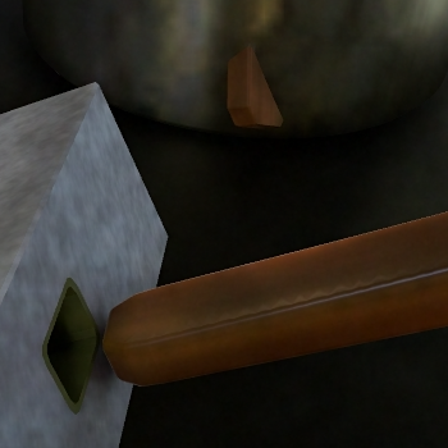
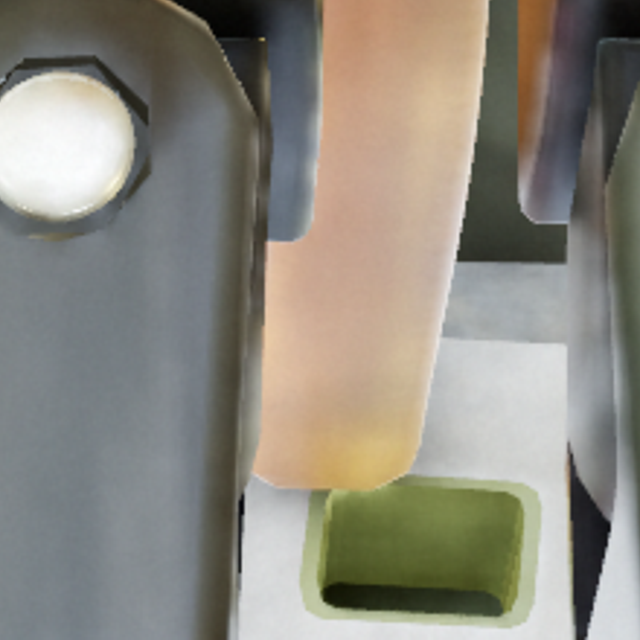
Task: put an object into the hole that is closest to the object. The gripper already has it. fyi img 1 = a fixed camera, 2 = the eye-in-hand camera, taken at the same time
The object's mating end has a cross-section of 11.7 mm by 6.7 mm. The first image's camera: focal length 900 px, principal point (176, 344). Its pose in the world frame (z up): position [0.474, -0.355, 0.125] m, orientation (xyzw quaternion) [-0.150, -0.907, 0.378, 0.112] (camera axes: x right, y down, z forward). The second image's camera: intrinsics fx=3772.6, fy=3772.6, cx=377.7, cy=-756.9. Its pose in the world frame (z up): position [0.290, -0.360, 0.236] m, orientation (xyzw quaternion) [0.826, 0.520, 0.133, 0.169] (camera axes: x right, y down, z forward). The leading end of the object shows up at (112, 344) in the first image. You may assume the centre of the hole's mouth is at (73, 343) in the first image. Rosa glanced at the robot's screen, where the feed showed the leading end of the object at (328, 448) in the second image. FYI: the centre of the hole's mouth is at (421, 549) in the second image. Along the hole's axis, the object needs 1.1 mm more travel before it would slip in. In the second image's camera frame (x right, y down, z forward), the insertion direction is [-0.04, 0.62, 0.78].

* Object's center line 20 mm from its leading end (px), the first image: (273, 309)
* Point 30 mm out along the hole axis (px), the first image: (337, 281)
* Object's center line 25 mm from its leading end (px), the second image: (343, 285)
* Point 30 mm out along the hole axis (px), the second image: (449, 366)
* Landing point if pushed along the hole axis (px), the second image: (328, 454)
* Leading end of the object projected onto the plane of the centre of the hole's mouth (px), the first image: (104, 346)
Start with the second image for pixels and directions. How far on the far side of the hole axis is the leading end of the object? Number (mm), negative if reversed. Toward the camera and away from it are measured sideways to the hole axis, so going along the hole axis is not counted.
5
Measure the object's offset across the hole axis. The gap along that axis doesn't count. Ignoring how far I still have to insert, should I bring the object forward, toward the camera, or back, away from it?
I should bring it forward.
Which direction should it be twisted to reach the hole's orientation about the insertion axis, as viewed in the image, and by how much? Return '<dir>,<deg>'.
clockwise,2
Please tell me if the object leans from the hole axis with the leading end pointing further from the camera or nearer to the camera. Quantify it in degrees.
1 deg nearer
